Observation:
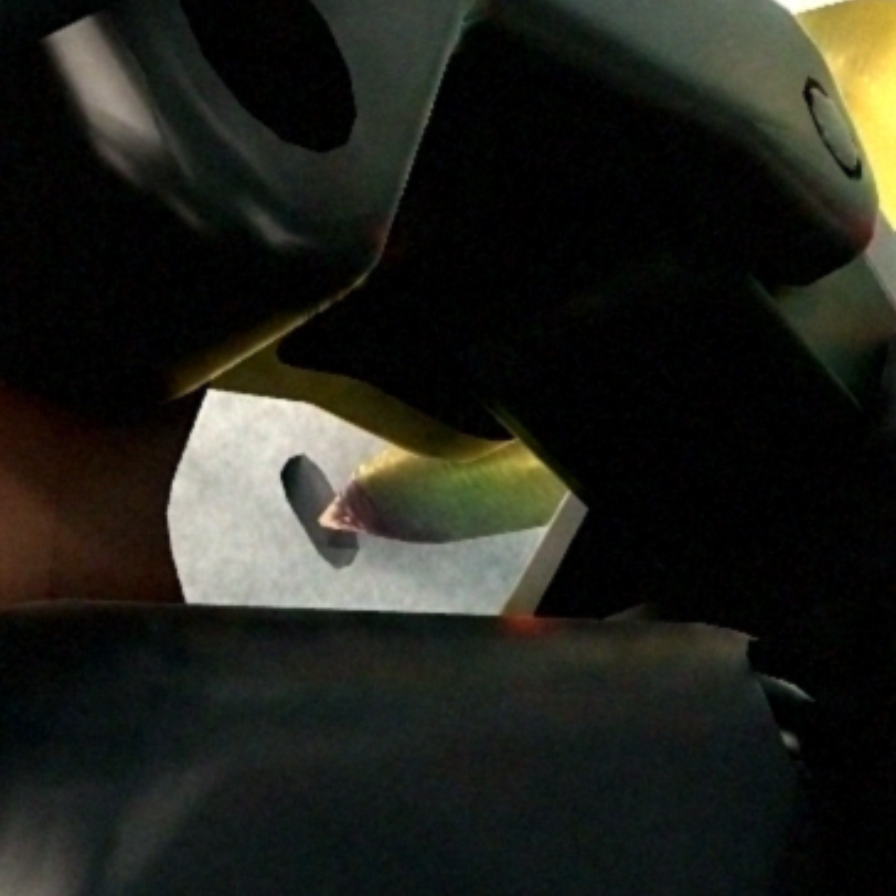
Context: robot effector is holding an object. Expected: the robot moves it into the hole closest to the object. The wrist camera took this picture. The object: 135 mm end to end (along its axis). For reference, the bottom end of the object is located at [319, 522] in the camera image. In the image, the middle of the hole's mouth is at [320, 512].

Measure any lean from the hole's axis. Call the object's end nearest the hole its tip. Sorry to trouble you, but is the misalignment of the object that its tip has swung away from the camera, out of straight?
Yes
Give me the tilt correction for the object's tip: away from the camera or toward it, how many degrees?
Toward the camera, 4°
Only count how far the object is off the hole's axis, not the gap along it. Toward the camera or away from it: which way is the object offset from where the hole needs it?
Toward
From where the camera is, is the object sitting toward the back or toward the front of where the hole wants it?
front
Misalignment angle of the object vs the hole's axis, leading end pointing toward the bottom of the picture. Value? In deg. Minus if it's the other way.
9
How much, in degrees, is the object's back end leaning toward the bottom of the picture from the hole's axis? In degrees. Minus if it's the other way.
-9
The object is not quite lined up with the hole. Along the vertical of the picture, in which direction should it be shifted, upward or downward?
Upward
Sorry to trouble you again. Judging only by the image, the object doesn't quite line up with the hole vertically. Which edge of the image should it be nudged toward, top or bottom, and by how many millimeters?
Top, 1 mm
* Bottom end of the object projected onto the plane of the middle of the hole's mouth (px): [300, 522]
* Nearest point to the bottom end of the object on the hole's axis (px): [339, 512]
